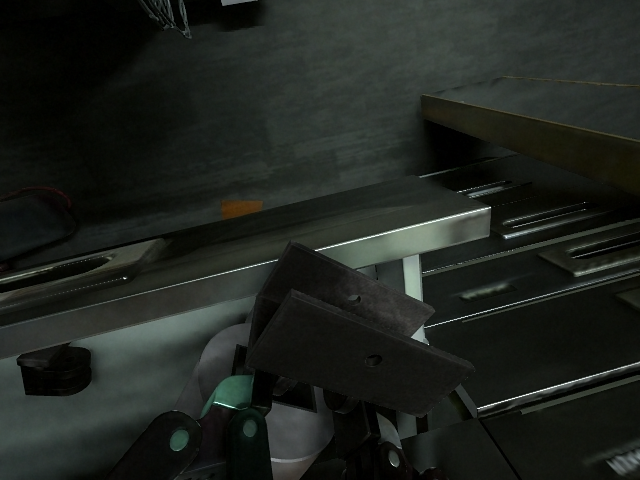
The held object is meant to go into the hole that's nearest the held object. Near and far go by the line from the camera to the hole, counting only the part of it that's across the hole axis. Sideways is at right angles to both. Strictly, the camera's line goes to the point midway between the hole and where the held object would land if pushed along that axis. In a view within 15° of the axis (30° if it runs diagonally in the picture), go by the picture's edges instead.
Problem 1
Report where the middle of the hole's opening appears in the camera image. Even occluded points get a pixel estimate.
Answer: (275, 377)
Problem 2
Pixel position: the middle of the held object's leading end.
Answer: (298, 388)
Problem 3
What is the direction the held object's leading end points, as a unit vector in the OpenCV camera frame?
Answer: [-0.51, 0.79, 0.34]
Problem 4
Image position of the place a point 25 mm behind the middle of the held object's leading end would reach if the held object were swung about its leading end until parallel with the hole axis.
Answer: (327, 348)
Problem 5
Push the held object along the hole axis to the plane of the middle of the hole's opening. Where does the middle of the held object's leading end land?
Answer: (279, 416)
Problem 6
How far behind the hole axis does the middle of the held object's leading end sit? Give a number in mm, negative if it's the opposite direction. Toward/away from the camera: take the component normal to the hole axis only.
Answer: -16.8
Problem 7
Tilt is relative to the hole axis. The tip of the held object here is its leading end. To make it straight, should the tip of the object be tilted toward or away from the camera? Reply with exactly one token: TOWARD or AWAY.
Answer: TOWARD
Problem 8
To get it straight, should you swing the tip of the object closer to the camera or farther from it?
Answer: closer
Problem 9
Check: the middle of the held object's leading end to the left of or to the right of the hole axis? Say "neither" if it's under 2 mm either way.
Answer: right
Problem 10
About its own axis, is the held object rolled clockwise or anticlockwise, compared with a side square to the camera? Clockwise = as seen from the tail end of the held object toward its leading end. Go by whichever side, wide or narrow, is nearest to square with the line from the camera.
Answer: anticlockwise
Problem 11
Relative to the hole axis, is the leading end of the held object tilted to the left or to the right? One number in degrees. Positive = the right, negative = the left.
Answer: -2
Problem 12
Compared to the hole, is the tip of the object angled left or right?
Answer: Left.
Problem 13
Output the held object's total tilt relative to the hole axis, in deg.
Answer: 4
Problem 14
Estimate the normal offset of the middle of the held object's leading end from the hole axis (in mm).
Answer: 20.8
